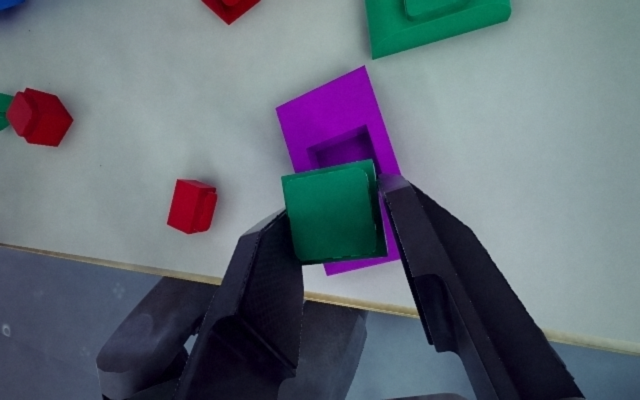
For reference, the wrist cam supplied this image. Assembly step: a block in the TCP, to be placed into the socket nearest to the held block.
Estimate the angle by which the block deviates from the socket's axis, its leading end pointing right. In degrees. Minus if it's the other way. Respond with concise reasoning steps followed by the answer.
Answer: Leading end at x=340, y=211
20 mm back along its center line: x=331, y=215
If it were straight, that would be at x=326, y=216
The difference has a component of 4.7 px right
At about 3.01 px/mm, that's 4.7 / 3.01 = 1.6 mm
Its tail end leans asin(1.6 / 20) = 5° that way, so its leading end points left
Answer: -5
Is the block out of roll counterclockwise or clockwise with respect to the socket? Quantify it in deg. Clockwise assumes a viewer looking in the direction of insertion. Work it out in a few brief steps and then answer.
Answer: Across its leading end, its midline runs from x=334, y=172 to x=347, y=250
Matched to the socket, that would run from x=329, y=174 to x=352, y=249
So it's rolled about 8° clockwise
Answer: Clockwise, 8°
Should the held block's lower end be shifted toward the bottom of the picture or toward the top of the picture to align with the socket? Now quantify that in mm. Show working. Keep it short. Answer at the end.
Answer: Leading end at x=340, y=211, socket at x=344, y=167
Gap along the axis ≈ 24.1 mm
Pushed straight in, it lands at x=352, y=207
Its miss has a component of 40.1 px toward the bottom of the picture
Scale that way ≈ 2.08 px/mm
Offset = 40.1 / 2.08 = 19.3 mm
Answer: Up, 19.3 mm
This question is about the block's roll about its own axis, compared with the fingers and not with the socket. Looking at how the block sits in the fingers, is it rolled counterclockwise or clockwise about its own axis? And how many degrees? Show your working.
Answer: Across its leading end, its midline runs from x=334, y=172 to x=347, y=250
Square in the fingers, that would run from x=329, y=174 to x=352, y=249
So it's rolled about 8° clockwise
Answer: Clockwise, 8°
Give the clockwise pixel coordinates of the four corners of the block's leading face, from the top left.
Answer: x=298, y=179, x=374, y=165, x=387, y=245, x=309, y=254
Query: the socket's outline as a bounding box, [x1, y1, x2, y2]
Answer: [305, 123, 387, 208]
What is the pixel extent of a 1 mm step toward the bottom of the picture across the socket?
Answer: 2.1
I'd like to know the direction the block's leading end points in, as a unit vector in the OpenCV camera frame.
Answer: [0.24, -0.01, 0.97]
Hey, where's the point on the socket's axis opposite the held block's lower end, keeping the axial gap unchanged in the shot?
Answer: x=331, y=162
